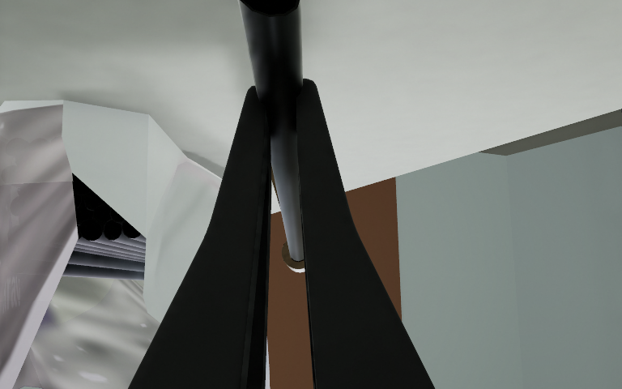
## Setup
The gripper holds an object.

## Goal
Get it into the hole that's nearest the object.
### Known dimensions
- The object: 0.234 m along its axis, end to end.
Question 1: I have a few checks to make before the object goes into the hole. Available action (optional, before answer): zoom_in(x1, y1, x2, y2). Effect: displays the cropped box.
zoom_in(240, 210, 340, 310)
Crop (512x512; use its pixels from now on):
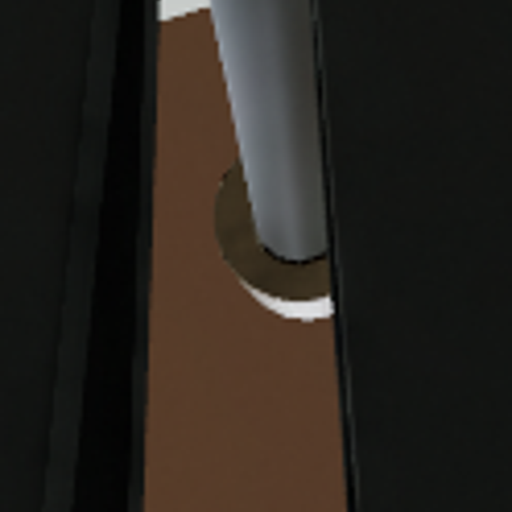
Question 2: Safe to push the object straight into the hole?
Not yet. Tilt the object's rear end 5° toward the bottom of the picture, pivoting on its leading end. Then push it straight in.
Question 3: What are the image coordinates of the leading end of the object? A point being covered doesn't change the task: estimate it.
(298, 217)
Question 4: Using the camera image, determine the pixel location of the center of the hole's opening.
(299, 216)
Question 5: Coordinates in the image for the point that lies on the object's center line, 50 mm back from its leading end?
(288, 127)
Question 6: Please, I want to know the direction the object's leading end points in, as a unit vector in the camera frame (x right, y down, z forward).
[0.00, 0.25, 0.97]
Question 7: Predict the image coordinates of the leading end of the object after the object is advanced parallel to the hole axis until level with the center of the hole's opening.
(299, 221)
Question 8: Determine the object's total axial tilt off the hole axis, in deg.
5°
